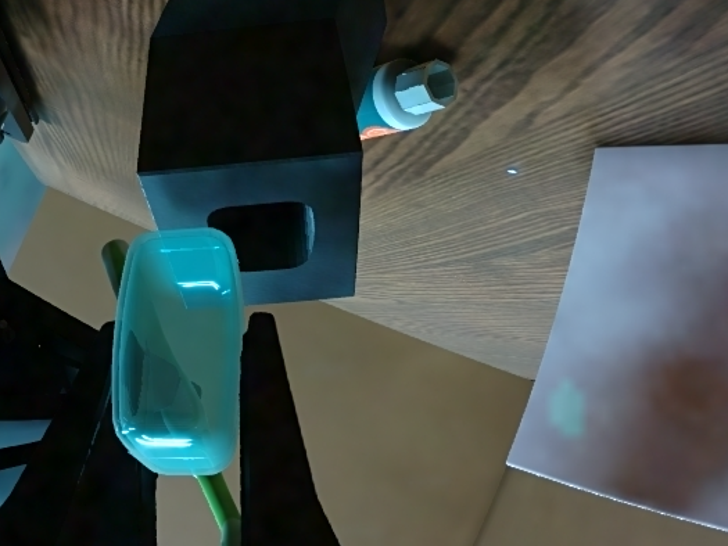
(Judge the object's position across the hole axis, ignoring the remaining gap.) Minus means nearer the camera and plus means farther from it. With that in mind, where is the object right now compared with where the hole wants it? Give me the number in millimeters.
-11 mm
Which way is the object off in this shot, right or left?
It's off to the left.
